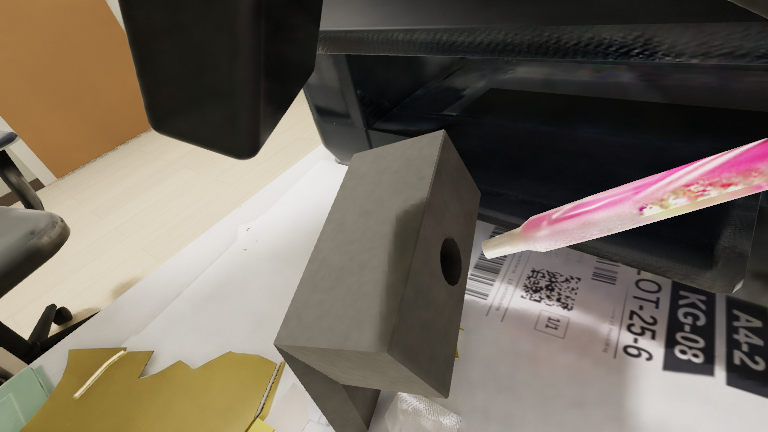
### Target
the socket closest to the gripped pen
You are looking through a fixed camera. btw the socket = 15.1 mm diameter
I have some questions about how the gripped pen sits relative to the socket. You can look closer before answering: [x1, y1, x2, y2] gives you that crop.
[440, 150, 640, 350]
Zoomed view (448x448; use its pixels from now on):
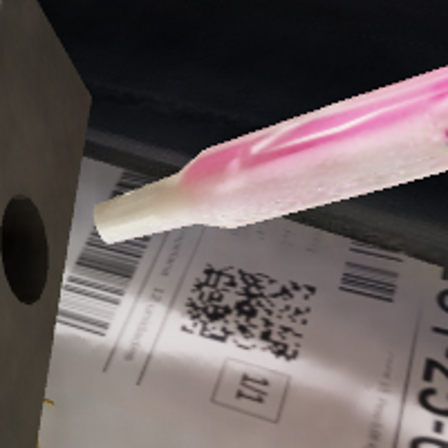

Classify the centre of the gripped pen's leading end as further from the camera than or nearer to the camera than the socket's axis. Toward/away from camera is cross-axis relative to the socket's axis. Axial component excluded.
Nearer

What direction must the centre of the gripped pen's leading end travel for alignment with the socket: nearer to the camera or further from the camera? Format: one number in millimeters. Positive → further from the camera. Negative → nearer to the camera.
3.2

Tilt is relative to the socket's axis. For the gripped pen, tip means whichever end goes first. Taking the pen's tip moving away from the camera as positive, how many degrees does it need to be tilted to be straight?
-3°

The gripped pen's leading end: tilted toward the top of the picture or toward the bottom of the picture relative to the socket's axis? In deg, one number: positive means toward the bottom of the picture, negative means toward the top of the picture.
12

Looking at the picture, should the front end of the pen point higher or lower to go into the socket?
higher
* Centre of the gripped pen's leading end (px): x=103, y=223
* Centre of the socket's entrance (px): x=25, y=249
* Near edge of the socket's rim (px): x=0, y=251
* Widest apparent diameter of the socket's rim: 110 px
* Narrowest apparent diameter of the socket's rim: 47 px
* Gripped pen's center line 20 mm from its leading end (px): x=260, y=175
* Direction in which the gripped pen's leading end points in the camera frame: [-0.76, 0.33, 0.56]
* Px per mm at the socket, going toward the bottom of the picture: 7.3
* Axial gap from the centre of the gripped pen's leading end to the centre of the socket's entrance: 12.7 mm
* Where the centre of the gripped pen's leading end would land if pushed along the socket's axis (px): x=13, y=231
